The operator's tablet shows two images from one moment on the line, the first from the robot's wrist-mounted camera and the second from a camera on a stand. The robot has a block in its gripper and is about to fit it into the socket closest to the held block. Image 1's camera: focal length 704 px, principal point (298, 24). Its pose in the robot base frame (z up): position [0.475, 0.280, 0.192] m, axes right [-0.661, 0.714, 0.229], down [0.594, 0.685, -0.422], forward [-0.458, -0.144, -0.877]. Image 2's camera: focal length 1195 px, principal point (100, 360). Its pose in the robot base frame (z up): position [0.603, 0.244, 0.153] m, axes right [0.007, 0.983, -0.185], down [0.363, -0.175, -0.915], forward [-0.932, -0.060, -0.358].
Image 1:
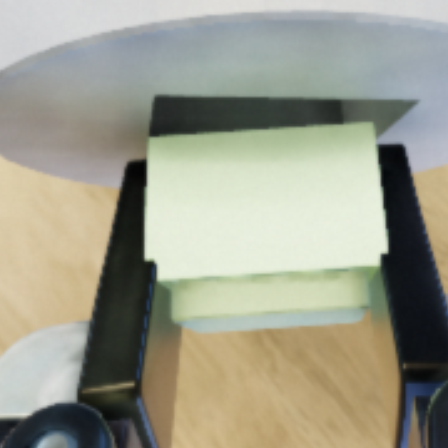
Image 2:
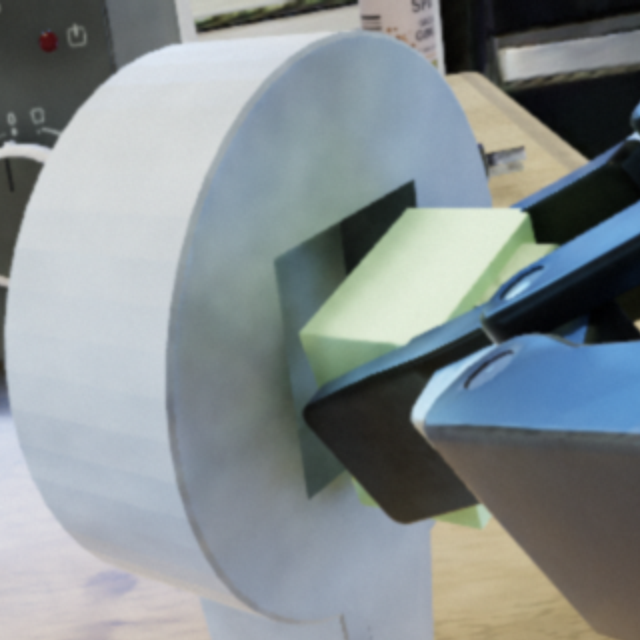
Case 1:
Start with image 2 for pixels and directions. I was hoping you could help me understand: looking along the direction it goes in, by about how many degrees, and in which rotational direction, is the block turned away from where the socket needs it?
14° counterclockwise
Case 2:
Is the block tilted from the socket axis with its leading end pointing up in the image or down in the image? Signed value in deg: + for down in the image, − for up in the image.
2
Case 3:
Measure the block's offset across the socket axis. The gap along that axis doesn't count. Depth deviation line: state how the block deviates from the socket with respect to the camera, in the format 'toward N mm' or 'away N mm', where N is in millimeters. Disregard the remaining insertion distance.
away 1.8 mm
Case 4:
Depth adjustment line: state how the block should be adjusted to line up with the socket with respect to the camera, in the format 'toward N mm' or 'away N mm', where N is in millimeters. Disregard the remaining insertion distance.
toward 1.8 mm
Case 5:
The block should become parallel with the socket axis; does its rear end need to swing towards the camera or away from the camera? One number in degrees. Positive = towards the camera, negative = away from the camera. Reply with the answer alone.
-1
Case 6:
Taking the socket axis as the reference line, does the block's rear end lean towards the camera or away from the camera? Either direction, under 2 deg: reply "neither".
neither
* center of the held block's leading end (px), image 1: (268, 160)
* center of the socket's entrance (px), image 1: (268, 136)
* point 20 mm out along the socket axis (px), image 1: (274, 269)
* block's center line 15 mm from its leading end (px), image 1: (272, 258)
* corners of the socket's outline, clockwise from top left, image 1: (153, 95), (421, 100), (346, 164), (144, 165)
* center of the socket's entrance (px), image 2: (362, 335)
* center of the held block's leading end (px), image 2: (384, 355)
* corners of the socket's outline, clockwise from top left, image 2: (273, 259), (414, 178), (435, 396), (307, 501)
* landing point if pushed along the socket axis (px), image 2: (366, 353)
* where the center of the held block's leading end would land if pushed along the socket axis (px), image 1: (267, 141)
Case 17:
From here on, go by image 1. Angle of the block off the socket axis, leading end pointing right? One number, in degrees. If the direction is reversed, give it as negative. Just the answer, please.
0
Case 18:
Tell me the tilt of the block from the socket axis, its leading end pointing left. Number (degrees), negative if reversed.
0
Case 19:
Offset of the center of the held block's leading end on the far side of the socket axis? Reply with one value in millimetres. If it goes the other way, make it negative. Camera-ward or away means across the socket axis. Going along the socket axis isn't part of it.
3.1
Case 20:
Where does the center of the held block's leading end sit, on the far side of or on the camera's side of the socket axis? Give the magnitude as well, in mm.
3.1 mm to the far side
